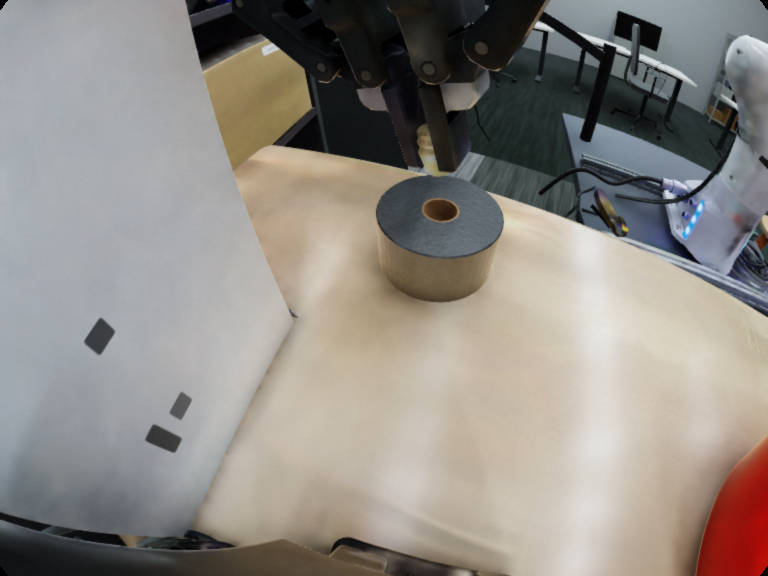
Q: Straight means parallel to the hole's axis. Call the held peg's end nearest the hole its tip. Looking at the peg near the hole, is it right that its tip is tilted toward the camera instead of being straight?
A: No
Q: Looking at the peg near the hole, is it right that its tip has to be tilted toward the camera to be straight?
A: Yes
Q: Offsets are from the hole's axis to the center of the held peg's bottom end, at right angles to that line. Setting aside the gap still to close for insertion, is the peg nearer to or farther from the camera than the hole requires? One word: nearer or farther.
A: farther
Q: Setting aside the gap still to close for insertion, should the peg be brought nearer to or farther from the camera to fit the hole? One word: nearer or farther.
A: nearer
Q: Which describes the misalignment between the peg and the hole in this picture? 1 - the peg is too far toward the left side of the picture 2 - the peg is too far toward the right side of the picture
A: 1
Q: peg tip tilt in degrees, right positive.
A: 18
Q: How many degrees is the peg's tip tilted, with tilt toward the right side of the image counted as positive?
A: 18°
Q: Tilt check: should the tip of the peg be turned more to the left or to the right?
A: left
